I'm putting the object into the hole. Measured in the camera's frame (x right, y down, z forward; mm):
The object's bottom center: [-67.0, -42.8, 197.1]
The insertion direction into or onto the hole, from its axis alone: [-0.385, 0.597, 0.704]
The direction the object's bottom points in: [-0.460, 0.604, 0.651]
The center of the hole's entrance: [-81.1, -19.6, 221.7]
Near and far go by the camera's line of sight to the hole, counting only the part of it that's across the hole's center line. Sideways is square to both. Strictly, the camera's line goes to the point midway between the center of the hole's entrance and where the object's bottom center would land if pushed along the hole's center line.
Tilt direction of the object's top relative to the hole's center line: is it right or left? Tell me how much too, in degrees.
Right, 5°
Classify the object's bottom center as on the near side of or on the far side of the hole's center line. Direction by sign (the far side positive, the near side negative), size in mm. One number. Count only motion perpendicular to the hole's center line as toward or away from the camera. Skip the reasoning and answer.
1.8
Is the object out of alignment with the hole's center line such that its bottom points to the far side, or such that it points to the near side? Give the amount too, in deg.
Near side, 2°
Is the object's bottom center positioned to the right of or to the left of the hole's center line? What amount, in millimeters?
Right, 0.2 mm
